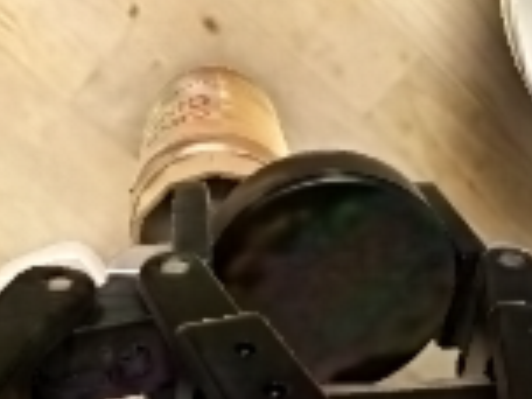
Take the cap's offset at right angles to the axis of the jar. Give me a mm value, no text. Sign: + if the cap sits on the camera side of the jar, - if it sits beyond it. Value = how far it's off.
7.9

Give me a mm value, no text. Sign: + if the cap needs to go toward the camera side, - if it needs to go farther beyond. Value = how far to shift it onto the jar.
-7.9

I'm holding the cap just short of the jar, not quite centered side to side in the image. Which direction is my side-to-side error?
Rightward.

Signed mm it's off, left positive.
-21.7 mm
